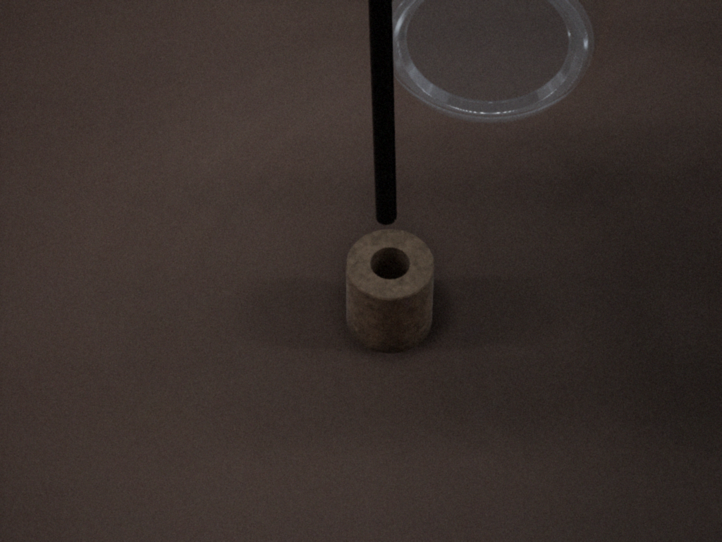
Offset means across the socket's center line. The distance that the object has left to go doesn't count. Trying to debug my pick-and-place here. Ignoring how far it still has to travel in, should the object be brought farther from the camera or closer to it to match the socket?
Closer

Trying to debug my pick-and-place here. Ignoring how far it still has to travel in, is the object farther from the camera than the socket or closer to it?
Farther

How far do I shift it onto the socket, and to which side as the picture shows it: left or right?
1.3 mm to the right

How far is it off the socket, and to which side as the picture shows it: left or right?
1.3 mm to the left

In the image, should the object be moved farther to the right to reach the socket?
Yes

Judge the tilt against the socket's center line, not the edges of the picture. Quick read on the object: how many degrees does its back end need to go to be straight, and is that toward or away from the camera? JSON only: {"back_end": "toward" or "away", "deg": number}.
{"back_end": "toward", "deg": 1.6}

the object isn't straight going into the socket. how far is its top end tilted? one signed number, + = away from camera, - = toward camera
+1.6°

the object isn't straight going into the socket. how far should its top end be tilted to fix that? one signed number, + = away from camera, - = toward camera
-1.6°

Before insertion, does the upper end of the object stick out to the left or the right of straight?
left

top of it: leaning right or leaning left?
left

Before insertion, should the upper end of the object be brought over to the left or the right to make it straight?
right
